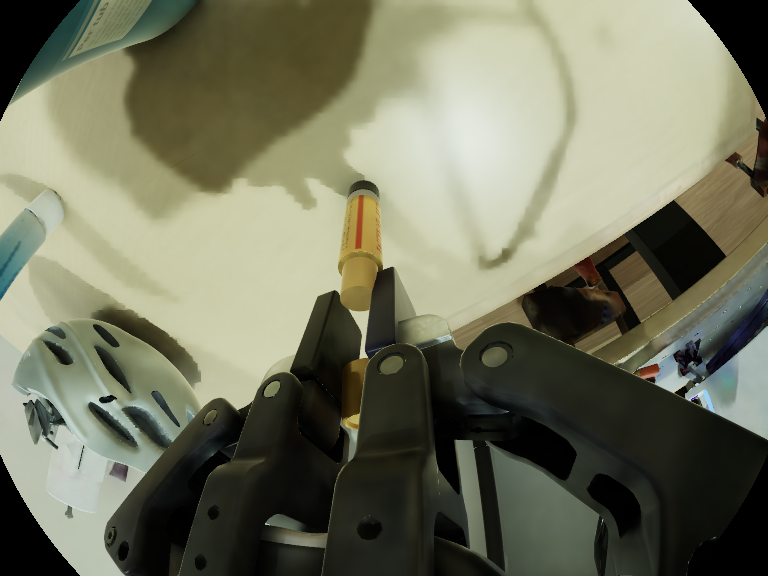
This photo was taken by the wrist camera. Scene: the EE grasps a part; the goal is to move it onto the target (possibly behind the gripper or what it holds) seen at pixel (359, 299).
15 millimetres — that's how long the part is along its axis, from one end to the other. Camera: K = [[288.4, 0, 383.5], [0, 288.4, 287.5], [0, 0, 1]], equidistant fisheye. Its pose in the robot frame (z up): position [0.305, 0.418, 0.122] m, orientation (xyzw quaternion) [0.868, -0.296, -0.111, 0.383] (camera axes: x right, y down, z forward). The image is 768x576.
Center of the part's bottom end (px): (369, 371)
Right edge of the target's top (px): (379, 299)
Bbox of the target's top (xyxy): [340, 286, 378, 311]
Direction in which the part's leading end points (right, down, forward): [-0.07, -0.68, 0.73]
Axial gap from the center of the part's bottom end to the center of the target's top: 19.7 mm
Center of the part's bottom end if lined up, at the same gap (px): (358, 357)
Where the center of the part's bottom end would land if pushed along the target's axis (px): (369, 315)
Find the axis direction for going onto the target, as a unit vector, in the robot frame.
[0.00, 0.00, -1.00]
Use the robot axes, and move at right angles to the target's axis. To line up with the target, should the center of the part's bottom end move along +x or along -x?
+x
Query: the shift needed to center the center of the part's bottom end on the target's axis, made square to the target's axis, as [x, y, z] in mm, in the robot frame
[2.8, 8.0, 0.0]
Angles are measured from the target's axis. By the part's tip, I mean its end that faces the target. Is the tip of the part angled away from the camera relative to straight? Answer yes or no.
yes
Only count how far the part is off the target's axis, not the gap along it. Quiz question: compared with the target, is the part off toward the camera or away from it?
Away from it
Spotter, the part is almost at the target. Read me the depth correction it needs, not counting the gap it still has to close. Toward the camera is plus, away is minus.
+7.9 mm
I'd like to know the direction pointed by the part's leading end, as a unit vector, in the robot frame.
[-0.07, -0.03, -1.00]
